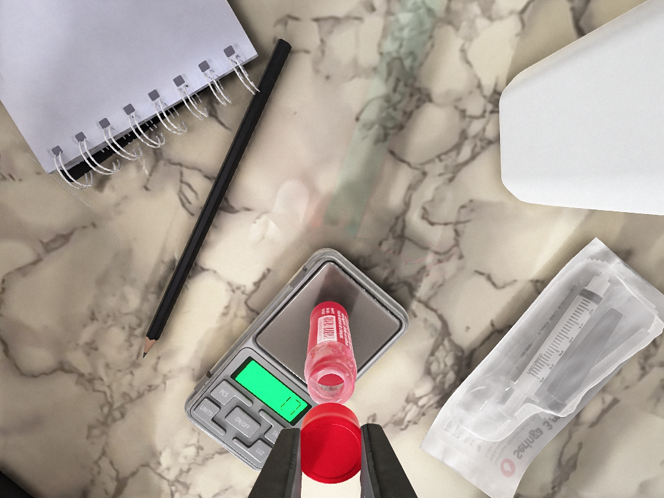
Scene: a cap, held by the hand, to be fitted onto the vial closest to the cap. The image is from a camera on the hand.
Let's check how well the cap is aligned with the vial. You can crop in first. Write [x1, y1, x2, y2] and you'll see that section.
[270, 340, 420, 490]
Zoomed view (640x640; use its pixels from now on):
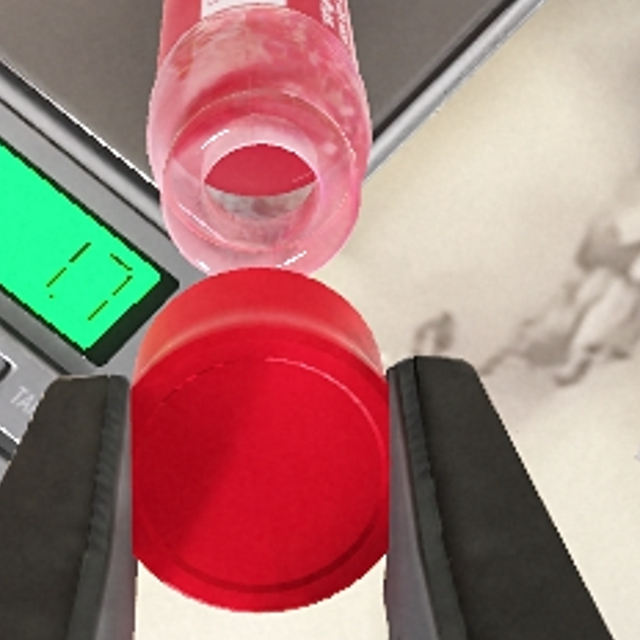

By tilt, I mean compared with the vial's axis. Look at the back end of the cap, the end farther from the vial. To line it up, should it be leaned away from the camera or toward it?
Away

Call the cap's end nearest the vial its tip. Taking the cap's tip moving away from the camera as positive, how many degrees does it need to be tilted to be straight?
-3°

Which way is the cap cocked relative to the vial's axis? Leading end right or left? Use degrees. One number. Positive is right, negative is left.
0

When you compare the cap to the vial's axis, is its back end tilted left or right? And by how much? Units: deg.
0 degrees

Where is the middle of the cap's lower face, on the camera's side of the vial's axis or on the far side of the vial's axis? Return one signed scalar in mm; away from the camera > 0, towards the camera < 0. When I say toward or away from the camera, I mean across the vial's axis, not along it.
-0.2

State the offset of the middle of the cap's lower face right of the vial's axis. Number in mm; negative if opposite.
-0.5

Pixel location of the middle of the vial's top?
[261, 202]

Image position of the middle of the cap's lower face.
[258, 381]

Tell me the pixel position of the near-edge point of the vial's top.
[259, 109]

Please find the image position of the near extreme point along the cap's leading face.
[255, 263]

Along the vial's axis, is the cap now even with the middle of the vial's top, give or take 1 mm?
No

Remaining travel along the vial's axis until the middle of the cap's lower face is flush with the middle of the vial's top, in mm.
20.7 mm

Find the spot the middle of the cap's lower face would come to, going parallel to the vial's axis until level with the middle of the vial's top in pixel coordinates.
[254, 200]
